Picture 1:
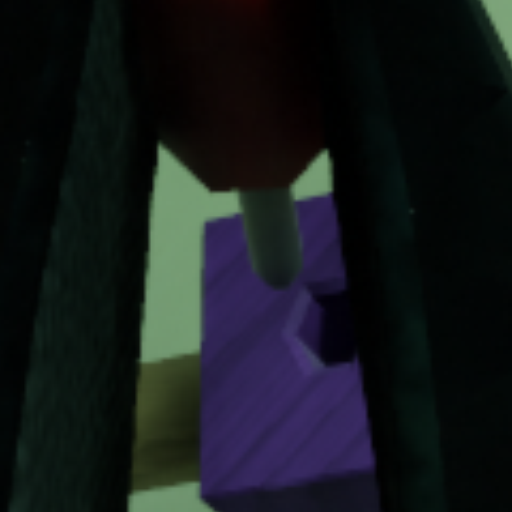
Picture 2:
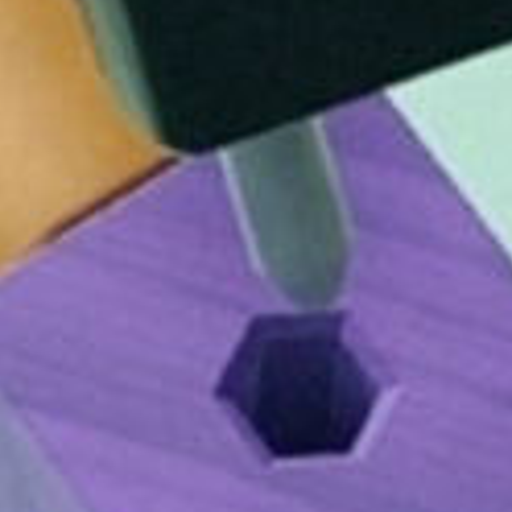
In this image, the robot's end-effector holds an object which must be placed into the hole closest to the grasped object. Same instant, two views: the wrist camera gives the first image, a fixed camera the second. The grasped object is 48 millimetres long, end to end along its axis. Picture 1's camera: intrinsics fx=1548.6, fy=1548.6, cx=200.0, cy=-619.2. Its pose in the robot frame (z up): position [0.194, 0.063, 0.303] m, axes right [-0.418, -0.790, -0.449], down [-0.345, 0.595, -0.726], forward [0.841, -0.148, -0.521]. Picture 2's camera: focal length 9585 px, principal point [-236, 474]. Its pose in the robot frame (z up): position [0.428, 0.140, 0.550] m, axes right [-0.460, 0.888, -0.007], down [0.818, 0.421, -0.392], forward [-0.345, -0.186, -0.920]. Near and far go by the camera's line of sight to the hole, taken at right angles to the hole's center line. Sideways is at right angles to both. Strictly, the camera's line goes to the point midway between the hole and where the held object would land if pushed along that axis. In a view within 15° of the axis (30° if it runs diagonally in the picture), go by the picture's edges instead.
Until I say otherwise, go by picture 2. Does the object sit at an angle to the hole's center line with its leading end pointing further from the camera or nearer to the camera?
nearer

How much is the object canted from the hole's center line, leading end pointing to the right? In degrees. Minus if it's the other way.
15

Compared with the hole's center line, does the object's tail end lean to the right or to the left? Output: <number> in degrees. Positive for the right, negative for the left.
-15
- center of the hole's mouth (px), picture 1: [326, 324]
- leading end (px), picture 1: [280, 277]
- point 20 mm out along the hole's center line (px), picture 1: [221, 219]
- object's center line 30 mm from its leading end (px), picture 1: [241, 60]
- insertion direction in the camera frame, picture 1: [0.45, 0.73, 0.52]
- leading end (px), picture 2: [317, 296]
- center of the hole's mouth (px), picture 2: [307, 390]
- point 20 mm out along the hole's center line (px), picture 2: [329, 195]
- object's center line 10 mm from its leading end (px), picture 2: [272, 146]
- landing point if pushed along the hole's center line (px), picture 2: [306, 386]
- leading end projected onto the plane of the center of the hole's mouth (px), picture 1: [328, 325]
